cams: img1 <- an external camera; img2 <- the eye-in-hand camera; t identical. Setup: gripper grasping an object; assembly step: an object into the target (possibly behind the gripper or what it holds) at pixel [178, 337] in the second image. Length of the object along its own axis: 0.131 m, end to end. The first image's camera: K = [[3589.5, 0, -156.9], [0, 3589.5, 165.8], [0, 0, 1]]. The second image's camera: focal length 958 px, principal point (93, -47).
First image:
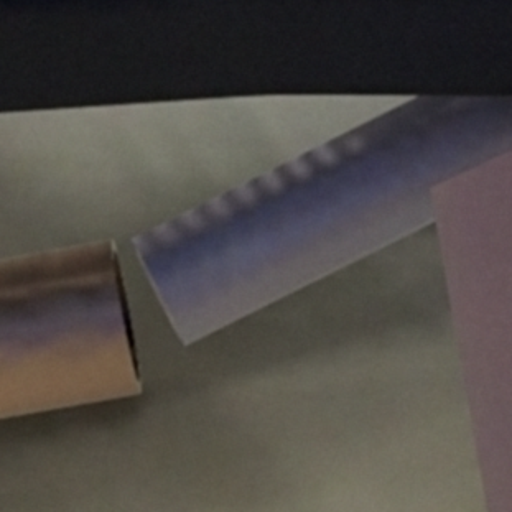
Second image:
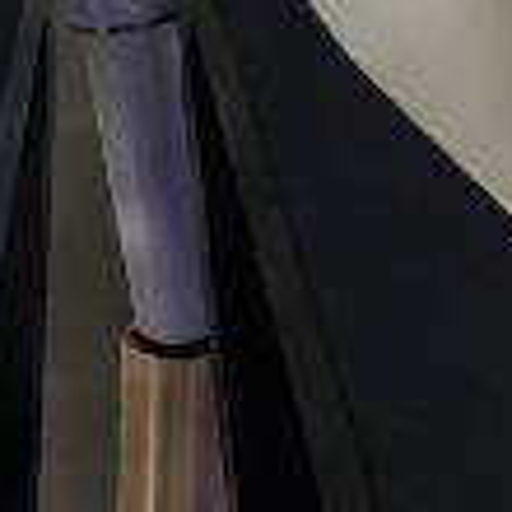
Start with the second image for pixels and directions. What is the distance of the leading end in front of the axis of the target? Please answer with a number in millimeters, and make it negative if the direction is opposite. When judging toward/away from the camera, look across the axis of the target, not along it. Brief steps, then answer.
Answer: The second image: leading end at (179, 317), target at (178, 337)
The first image: leading end at (157, 292), target at (126, 316)
Let g be the gap along the axis, d the offset away from the second image's camera, and s the offset to the right in the second image
s ≈ 0.1 mm
In the second image it looks 2.2 mm out along the axis: 0.93 g + 0.36 d = 2.2
In the first image it looks -1.4 mm across the axis (down is positive): 0.93 d + 0.36 s = -1.4
Solving: g = 3.0 mm, d = -1.5 mm
So: 1.5
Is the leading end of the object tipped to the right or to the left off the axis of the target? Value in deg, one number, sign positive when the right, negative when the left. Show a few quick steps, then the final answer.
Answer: Leading end at (179, 317)
30 mm back along its center line: (135, 75)
If it were straight, that would be at (185, 59)
The difference has a component of 47.8 px to the left
At about 8.84 px/mm, that's 47.8 / 8.84 = 5.4 mm
Its rear end leans asin(5.4 / 30) = 10° that way, so its leading end points to the right
So: 10
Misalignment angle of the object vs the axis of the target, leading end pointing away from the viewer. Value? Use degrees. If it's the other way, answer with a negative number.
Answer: 13
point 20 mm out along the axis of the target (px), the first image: (363, 273)
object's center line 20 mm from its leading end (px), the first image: (372, 186)
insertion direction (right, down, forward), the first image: [-0.97, 0.18, 0.13]
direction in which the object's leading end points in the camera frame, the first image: [-0.90, 0.44, 0.02]
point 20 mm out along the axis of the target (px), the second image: (181, 167)
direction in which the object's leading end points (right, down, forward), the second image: [0.18, 0.96, 0.20]
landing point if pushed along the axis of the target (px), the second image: (179, 342)
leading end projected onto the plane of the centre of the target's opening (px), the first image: (122, 299)
